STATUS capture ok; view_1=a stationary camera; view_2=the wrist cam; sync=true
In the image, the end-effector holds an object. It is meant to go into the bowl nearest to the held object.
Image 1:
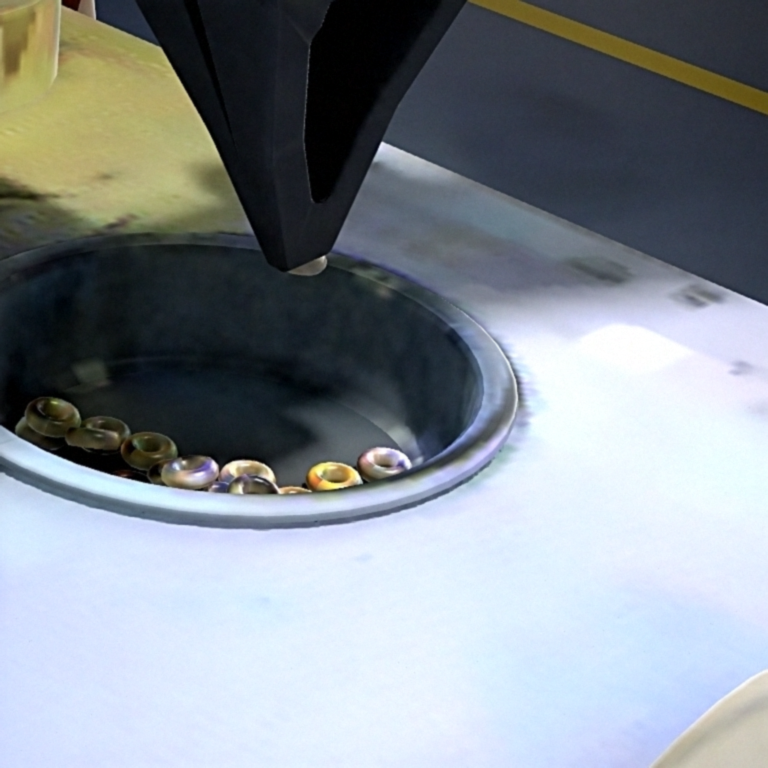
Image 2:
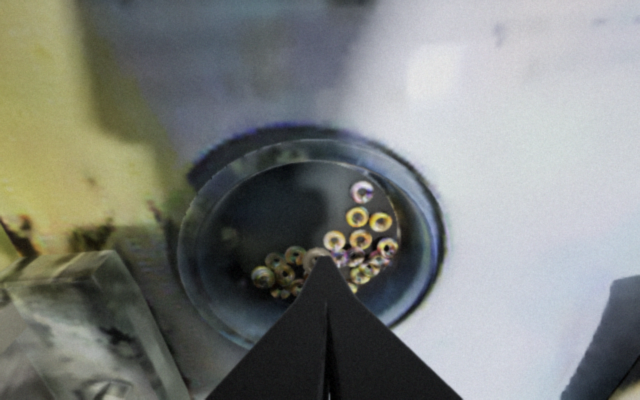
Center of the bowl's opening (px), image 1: (220, 357)
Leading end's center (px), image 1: (296, 266)
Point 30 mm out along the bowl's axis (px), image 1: (233, 217)
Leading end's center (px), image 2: (317, 259)
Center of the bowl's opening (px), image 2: (315, 272)
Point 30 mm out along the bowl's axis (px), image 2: (317, 327)
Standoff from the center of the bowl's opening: 15.1 mm
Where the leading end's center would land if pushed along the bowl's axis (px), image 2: (316, 237)
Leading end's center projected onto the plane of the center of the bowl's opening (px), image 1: (289, 334)

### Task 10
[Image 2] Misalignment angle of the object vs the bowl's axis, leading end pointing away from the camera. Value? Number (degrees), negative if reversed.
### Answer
8

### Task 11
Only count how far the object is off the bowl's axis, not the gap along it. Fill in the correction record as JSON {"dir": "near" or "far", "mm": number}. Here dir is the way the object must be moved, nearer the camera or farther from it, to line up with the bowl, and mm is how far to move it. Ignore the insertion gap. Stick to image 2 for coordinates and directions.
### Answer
{"dir": "far", "mm": 18.4}

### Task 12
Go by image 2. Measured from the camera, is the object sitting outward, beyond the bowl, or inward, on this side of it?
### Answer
Inward

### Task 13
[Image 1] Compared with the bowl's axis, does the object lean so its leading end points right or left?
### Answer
Left

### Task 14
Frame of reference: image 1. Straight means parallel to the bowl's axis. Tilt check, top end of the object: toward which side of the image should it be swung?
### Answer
Left
